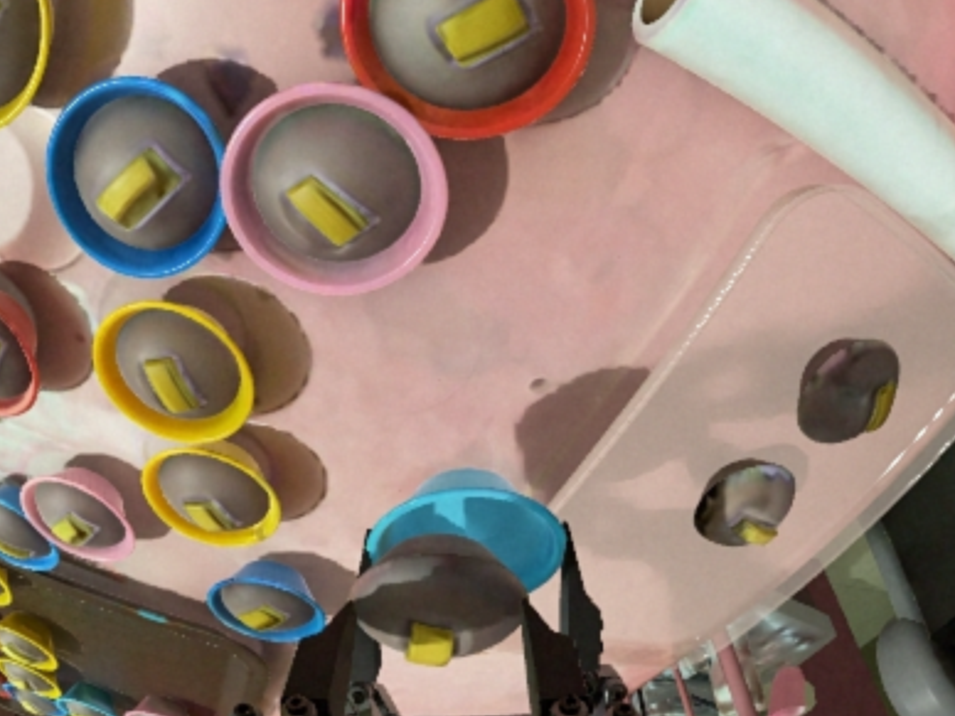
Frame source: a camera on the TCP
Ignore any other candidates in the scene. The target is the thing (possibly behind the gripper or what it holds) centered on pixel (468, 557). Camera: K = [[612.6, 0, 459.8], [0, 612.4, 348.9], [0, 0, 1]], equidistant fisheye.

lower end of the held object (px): (440, 566)
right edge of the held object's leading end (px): (498, 565)
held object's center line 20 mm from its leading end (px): (439, 612)
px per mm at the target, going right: 2.6
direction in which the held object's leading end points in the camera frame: [-0.01, -0.55, 0.83]
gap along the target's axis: 0.73 cm
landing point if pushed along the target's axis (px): (440, 550)
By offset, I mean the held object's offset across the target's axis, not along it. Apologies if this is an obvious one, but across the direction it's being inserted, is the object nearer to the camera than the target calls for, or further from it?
nearer
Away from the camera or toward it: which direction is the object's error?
Toward the camera.
